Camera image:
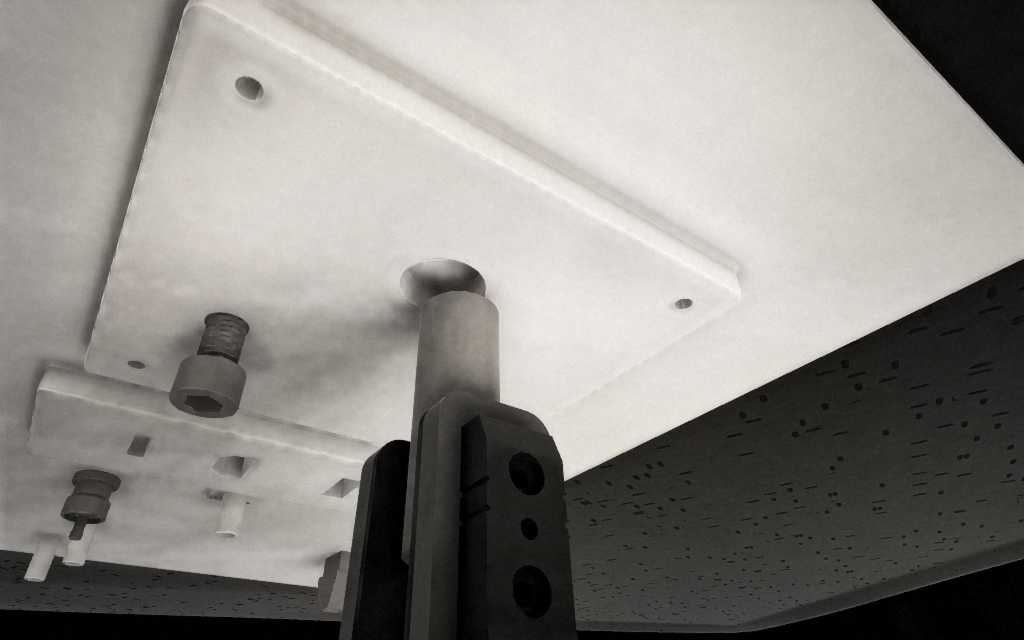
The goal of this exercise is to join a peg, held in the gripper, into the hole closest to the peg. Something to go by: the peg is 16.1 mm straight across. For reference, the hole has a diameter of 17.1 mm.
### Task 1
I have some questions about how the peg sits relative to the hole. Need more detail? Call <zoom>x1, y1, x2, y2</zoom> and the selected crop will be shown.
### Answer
<zoom>380, 230, 570, 420</zoom>
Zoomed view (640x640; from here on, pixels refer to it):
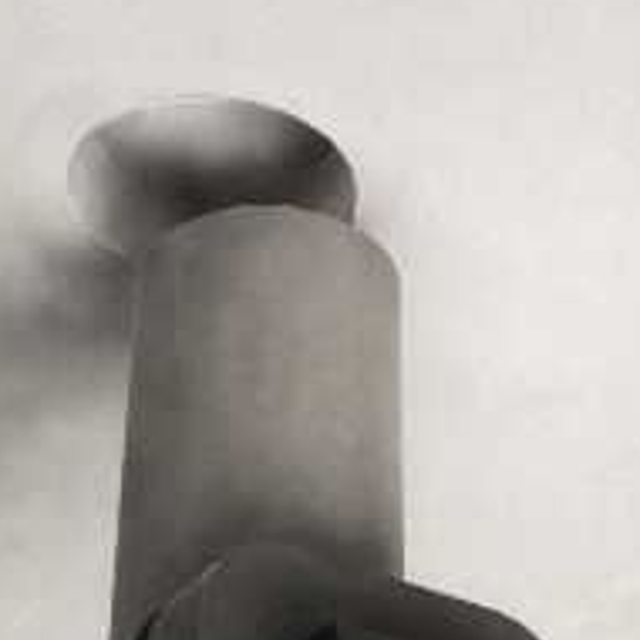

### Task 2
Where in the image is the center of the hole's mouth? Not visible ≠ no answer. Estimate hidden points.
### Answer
(211, 193)

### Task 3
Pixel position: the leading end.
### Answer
(269, 281)

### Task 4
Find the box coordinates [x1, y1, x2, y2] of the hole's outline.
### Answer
[67, 99, 354, 277]

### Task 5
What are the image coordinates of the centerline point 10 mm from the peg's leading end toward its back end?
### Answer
(265, 418)

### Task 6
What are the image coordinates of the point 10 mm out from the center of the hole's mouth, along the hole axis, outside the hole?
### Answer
(203, 330)

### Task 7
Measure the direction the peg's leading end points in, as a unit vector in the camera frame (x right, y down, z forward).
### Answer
[-0.02, -0.81, 0.58]

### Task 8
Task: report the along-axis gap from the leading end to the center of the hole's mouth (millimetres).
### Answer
2.8

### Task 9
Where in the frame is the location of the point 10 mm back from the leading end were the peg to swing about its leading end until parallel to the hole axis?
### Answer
(264, 419)

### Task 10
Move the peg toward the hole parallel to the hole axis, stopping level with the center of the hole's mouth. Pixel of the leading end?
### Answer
(270, 245)

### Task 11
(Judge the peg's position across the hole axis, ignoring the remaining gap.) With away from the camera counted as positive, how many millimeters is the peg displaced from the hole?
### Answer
4.9 mm

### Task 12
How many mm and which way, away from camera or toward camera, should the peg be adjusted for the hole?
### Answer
4.9 mm toward the camera.

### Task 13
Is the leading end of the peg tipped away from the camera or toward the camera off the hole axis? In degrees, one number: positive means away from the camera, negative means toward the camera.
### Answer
0
